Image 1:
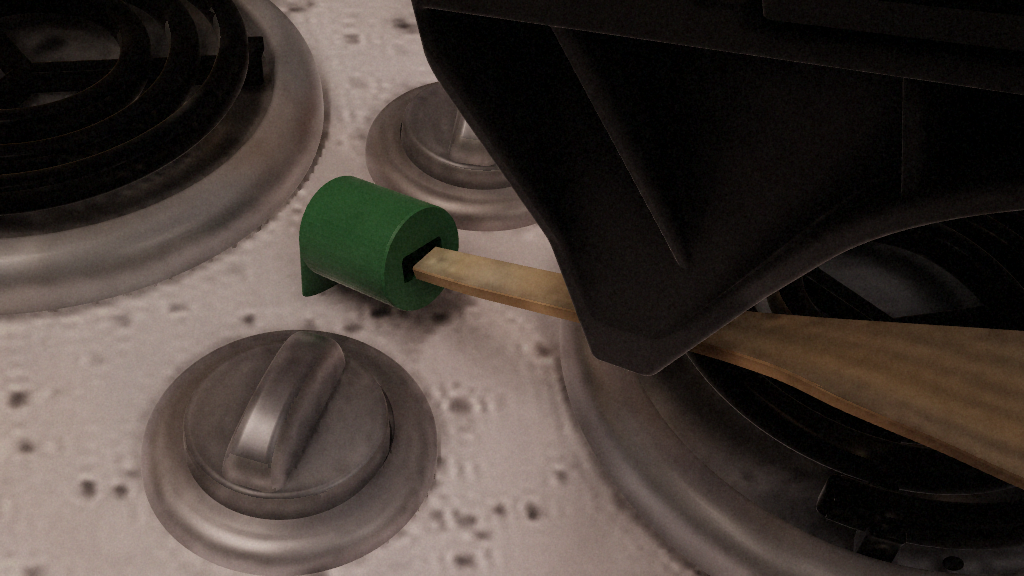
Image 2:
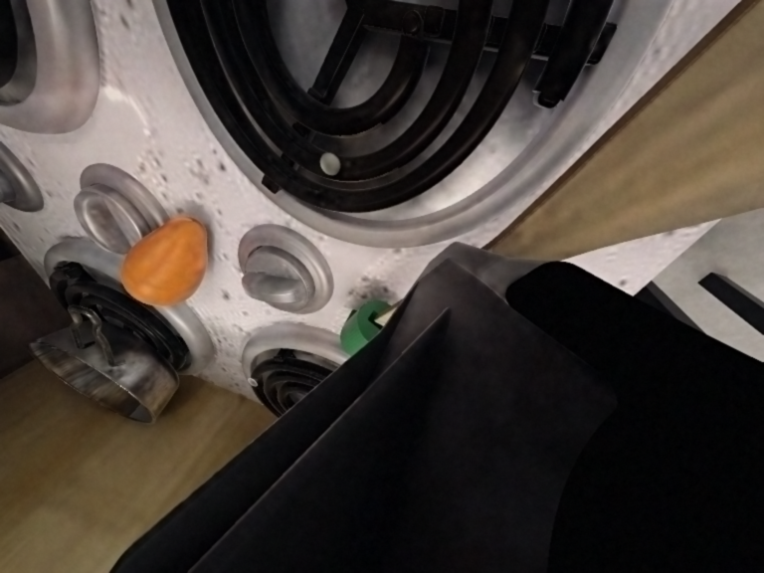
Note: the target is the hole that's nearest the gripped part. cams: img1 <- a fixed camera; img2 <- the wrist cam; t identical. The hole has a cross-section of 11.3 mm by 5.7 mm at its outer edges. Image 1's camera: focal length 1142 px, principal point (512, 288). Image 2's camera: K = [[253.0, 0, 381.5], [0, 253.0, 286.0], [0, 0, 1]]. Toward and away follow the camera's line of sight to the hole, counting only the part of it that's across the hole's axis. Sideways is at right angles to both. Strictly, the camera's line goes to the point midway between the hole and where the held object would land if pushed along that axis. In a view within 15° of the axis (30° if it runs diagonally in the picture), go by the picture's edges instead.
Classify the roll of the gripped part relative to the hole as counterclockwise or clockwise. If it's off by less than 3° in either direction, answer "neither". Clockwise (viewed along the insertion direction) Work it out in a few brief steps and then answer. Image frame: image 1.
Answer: Across its leading end, its midline runs from (413, 273) to (438, 251)
Matched to the hole, that would run from (412, 270) to (439, 253)
So it's rolled about 10° counterclockwise
Answer: Counterclockwise
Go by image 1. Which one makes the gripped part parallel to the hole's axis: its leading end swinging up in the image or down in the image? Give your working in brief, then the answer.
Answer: Leading end at (426, 262)
50 mm back along its center line: (634, 311)
If it were straight, that would be at (639, 346)
The difference has a component of 29.9 px up in the image
At about 5.89 px/mm, that's 29.9 / 5.89 = 5.1 mm
Its rear end leans asin(5.1 / 50) = 6° that way, so its leading end points down in the image
Answer: Up
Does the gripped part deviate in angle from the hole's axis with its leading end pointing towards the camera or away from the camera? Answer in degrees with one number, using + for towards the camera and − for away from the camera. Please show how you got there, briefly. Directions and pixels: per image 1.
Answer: If it were straight, the gripped part would be seen about 52° from end-on
It's seen about 46° from end-on
Its rear end leans 52 - 46 = 6° towards the camera, so its leading end points away from the camera
Answer: -6
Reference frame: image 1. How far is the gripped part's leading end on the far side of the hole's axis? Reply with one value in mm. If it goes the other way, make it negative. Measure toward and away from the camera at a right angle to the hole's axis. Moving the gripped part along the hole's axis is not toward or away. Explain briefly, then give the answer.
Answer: Image 1: leading end at (426, 262), hole at (422, 259)
Image 2: leading end at (382, 322), hole at (380, 322)
Let g be the gap along the axis, d the offset away from image 1's camera, and s the offset downward in image 1
s ≈ 0.2 mm
In image 1 it looks 0.9 mm out along the axis: 0.78 g + 0.62 d = 0.9
In image 2 it looks 0.4 mm across the axis (down is positive): -0.92 d + 0.39 s = 0.4
Solving: g = 1.4 mm, d = -0.4 mm
Answer: -0.4
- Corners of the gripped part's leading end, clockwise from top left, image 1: (411, 267), (436, 245), (441, 256), (416, 279)
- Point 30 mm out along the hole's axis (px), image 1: (542, 306)
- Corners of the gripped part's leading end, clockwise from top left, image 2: (376, 315), (391, 323), (388, 329), (373, 320)
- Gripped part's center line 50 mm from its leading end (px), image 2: (452, 284)
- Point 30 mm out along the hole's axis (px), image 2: (417, 295)
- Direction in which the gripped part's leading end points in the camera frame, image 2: [-0.37, 0.32, 0.87]
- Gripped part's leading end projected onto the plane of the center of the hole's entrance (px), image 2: (381, 323)
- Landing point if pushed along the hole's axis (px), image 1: (421, 260)
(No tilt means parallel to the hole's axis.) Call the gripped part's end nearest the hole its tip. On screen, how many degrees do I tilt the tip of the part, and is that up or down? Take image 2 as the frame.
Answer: 3°, down
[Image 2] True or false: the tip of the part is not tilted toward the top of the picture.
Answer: False
